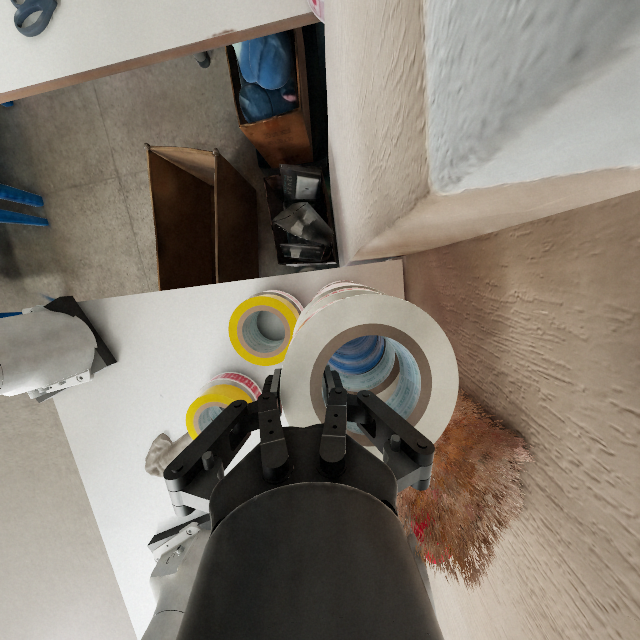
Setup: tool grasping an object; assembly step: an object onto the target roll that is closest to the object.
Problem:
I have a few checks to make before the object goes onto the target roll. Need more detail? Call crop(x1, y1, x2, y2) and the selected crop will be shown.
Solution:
crop(230, 260, 460, 490)
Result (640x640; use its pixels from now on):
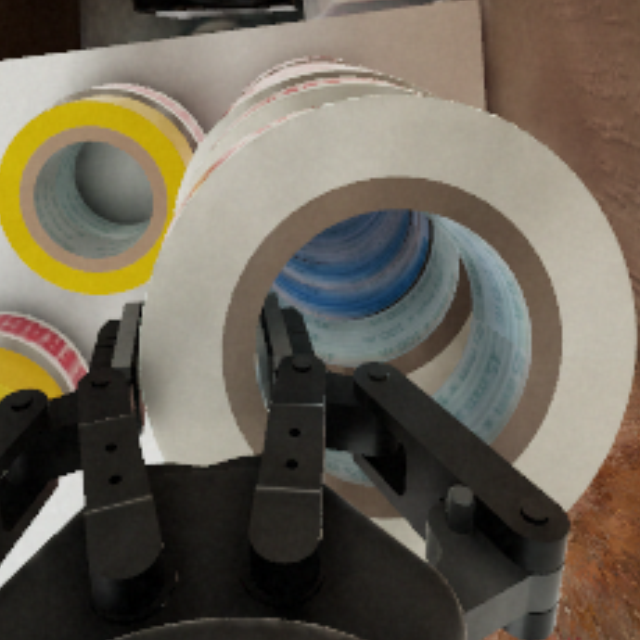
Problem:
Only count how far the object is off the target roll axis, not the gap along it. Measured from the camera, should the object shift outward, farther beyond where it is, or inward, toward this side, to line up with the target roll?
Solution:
Inward
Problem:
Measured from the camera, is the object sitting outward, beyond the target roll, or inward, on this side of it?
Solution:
Outward
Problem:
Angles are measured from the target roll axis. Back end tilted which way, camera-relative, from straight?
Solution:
Toward the camera.
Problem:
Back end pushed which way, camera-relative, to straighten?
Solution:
Away from the camera.
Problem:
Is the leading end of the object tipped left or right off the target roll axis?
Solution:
left
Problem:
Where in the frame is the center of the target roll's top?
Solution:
(353, 269)
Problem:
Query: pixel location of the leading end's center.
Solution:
(360, 310)
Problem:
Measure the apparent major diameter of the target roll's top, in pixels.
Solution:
372 px
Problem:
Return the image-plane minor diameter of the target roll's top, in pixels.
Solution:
353 px
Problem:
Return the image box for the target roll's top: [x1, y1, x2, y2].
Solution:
[170, 83, 542, 437]
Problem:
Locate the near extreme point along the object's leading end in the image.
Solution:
(297, 111)
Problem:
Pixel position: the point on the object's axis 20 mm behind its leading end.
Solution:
(375, 328)
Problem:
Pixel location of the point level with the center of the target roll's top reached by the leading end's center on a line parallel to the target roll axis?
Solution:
(351, 280)
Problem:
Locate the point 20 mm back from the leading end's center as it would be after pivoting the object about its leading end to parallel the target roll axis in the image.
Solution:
(367, 336)
